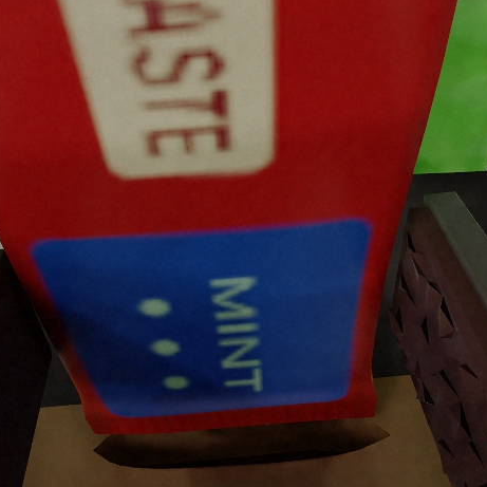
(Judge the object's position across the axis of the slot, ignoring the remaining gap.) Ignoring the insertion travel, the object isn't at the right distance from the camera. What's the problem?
It's too far from the camera.
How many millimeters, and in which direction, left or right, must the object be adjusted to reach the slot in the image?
0.6 mm, right
